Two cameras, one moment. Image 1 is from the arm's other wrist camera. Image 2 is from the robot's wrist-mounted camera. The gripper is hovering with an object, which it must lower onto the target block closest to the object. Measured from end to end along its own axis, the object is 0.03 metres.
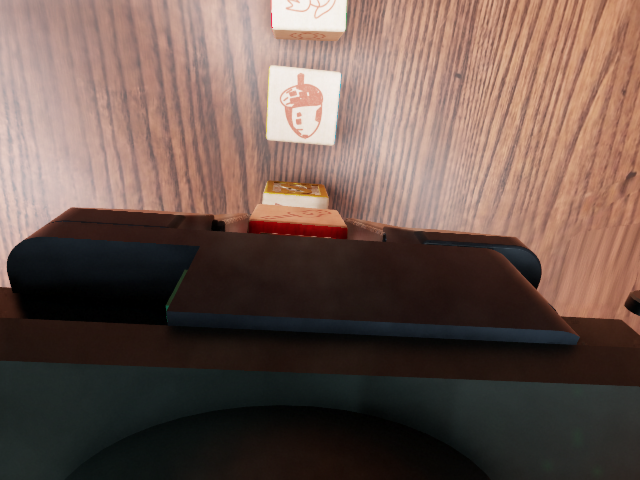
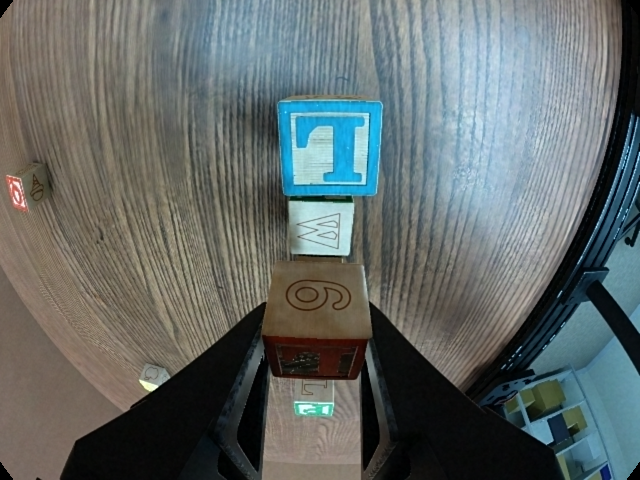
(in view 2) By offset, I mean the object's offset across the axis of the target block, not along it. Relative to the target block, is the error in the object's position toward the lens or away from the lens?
Away from the lens

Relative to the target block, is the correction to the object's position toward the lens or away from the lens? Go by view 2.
Toward the lens

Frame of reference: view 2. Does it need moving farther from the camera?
No.

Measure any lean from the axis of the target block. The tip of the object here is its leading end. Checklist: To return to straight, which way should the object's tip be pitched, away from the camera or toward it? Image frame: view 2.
The tip should be pitched 4.9° away from the camera.

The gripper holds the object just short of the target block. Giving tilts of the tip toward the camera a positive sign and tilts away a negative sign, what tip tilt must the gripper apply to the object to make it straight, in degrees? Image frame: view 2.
-4.9°
